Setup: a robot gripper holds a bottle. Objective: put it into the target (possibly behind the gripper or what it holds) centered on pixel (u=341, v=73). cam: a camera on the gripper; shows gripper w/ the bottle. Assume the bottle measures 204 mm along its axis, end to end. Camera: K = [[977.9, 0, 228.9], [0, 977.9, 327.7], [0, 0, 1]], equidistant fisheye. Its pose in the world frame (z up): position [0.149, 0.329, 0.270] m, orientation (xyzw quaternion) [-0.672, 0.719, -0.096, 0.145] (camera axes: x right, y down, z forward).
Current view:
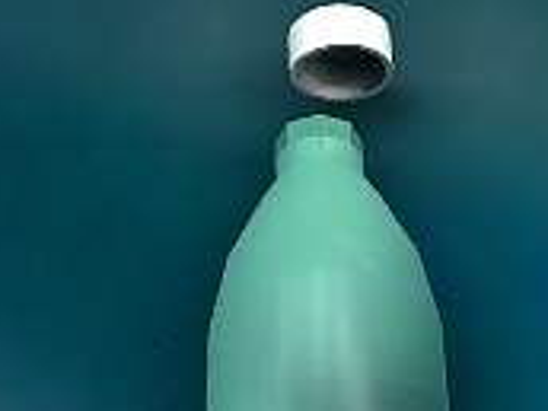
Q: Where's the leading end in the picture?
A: (318, 142)
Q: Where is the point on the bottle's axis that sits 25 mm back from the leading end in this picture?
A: (321, 212)
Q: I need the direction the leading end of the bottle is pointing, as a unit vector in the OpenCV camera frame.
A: [0.02, -0.88, 0.47]
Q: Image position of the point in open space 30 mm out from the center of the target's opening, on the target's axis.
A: (346, 162)
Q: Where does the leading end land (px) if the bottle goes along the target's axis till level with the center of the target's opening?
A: (316, 89)
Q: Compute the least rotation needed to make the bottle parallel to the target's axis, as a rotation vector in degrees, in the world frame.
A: [-1, -9, 0]
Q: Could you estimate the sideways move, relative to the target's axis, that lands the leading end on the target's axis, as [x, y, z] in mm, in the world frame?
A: [-0.4, -7.4, 8.3]
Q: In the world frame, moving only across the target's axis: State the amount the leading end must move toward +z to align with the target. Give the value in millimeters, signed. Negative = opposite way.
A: 8.3
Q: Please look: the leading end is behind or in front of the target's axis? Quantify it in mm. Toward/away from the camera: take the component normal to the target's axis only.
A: Behind, 8.0 mm
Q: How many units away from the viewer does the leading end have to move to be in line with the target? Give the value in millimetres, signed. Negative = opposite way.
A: -8.0
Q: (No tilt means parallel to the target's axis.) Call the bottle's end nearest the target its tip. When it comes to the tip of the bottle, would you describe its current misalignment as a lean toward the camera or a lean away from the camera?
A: Away
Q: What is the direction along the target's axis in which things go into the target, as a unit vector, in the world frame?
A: [1.00, -0.06, 0.00]
